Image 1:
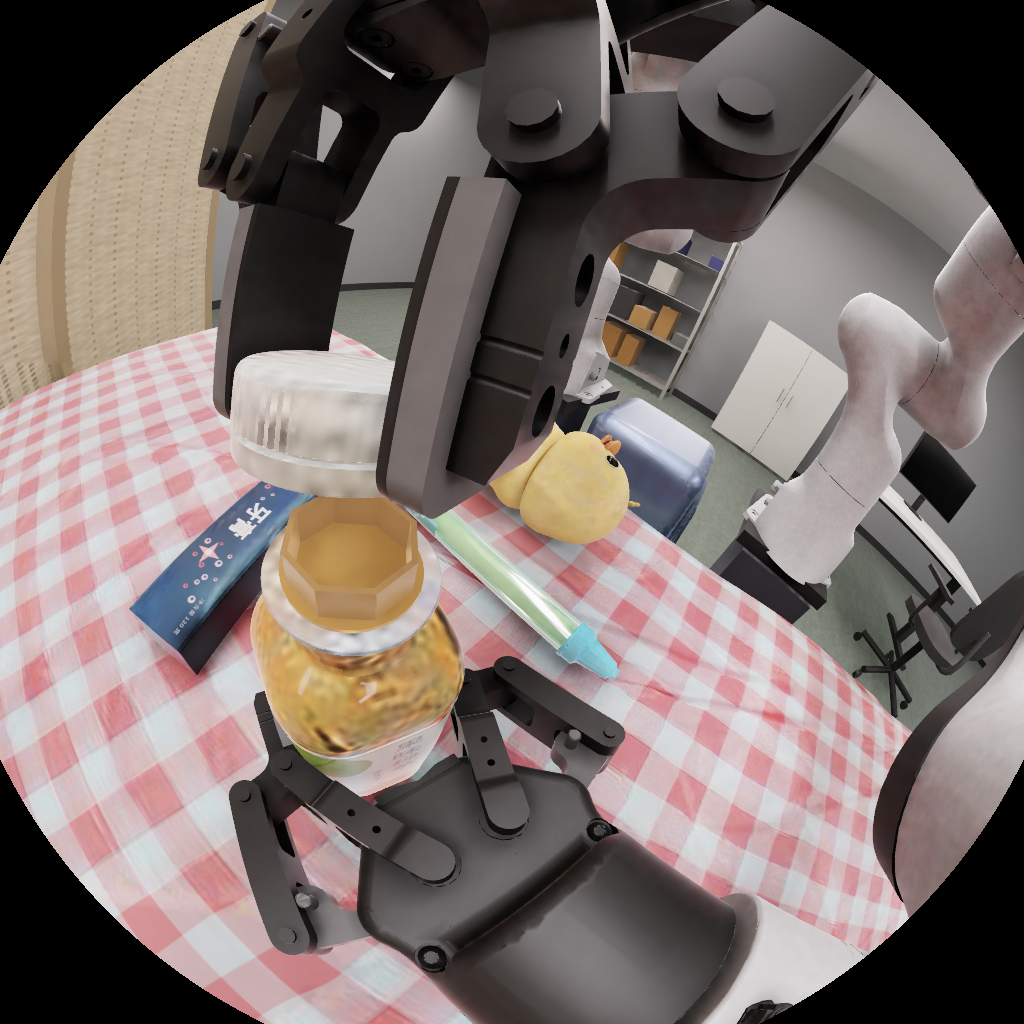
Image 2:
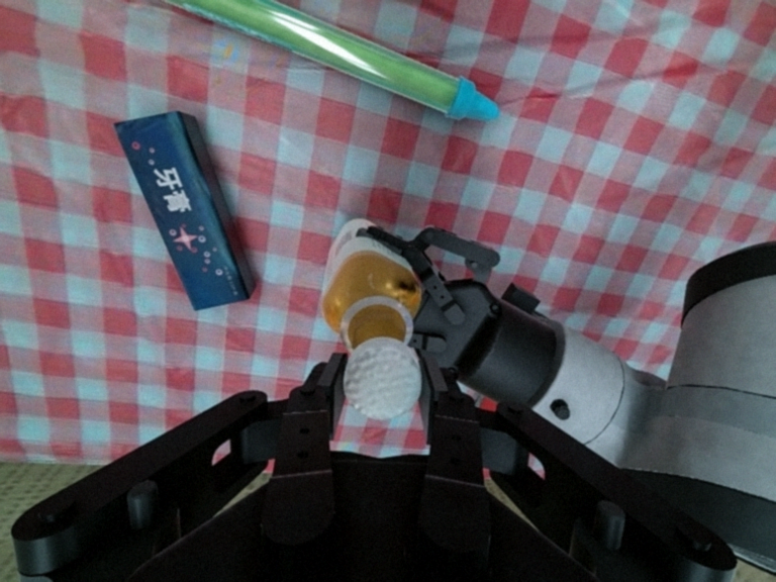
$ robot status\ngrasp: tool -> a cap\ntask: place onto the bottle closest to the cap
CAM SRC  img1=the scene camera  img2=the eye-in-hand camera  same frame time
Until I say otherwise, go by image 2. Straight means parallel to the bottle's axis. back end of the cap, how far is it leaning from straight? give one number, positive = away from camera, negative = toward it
-14.5°
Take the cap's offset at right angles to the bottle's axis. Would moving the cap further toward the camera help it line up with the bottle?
Yes
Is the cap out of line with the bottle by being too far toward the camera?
No
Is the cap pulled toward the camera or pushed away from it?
pushed
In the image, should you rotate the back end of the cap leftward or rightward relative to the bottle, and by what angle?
Rightward, 5.0°
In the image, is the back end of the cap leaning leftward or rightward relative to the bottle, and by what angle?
Leftward, 5.0°
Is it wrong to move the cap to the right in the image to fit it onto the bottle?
No
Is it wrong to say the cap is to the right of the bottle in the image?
Yes
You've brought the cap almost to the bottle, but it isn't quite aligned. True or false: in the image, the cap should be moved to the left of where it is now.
False
